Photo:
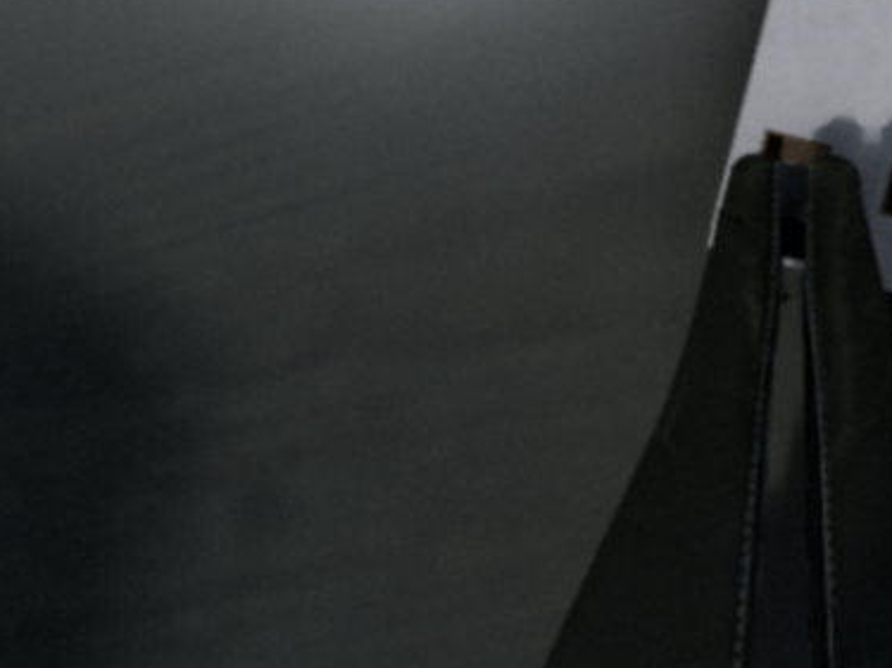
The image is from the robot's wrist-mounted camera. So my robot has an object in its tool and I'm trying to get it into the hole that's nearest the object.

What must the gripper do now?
Swing the object's tail end 15° to the near side, pivoting on its leading end. Shift the object 3.3 mm to the far side. Then slide it straight in.
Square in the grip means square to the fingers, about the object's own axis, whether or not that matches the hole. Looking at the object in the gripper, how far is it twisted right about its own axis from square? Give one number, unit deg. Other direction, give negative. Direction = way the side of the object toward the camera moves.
12
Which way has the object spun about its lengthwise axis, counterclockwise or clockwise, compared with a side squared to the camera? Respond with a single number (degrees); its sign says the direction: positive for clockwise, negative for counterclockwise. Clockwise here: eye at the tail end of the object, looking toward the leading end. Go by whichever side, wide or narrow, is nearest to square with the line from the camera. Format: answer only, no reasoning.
12
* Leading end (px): (793, 181)
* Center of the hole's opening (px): (792, 163)
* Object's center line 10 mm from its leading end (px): (792, 227)
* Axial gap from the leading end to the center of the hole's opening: 17.9 mm
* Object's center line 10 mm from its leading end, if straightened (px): (793, 207)
